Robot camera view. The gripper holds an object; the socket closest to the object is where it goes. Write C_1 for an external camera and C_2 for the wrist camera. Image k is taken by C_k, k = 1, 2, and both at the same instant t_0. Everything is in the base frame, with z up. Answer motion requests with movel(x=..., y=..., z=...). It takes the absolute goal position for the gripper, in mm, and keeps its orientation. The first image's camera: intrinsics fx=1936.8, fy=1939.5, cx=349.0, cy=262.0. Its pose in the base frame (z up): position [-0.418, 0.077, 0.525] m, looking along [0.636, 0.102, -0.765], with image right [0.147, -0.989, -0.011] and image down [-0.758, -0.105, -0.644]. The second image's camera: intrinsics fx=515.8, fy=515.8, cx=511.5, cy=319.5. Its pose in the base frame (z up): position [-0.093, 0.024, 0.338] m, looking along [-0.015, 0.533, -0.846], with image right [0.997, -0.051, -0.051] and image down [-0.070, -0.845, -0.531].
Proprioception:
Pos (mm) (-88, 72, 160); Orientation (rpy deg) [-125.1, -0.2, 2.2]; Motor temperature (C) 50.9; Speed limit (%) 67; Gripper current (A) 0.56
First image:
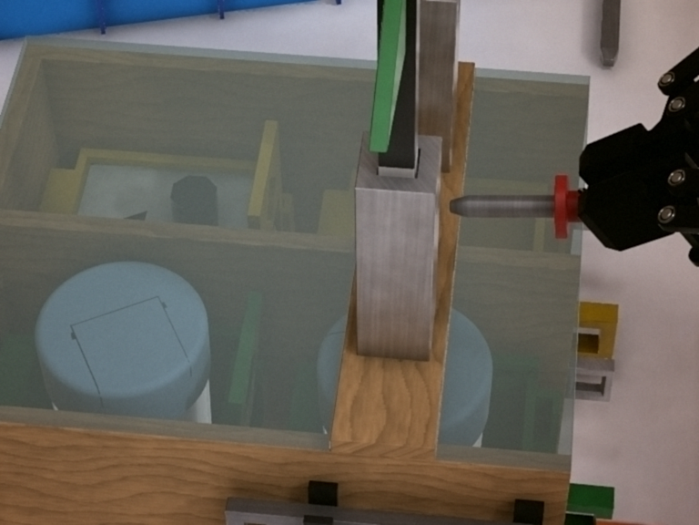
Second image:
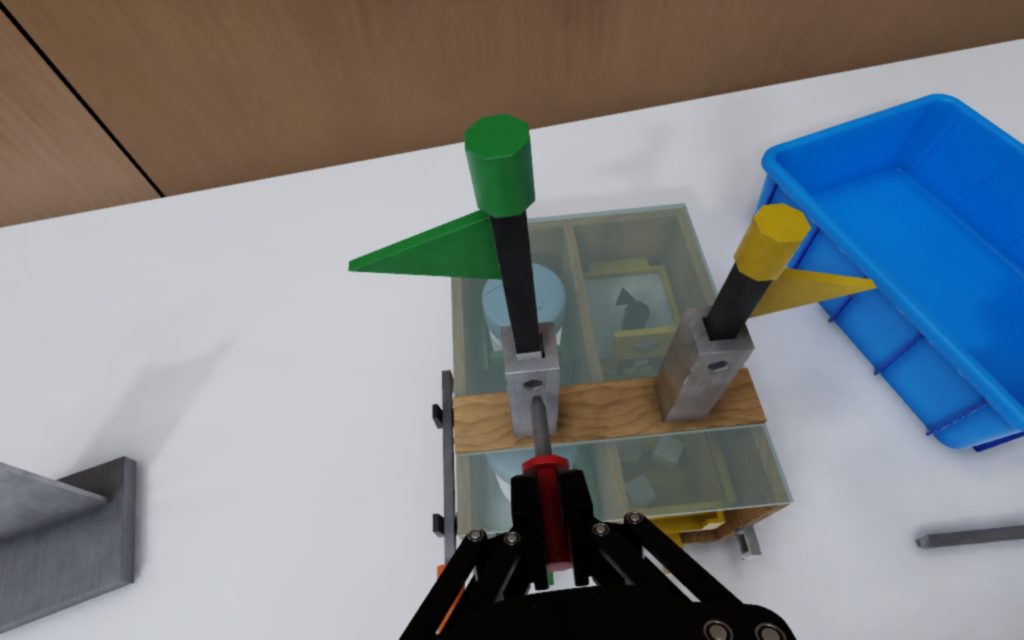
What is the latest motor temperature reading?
50.9 C
